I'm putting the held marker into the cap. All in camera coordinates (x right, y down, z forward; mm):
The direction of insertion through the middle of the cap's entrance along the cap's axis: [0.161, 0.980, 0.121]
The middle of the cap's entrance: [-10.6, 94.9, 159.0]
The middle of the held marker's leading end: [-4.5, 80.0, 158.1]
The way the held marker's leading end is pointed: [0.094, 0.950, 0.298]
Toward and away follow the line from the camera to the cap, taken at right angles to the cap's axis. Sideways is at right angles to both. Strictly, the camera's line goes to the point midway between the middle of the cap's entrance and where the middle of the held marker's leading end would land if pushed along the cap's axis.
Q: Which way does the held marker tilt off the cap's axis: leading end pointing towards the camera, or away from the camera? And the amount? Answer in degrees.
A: 11 degrees away
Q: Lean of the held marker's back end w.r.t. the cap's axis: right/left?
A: right
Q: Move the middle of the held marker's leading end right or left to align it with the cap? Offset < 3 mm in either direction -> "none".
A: left
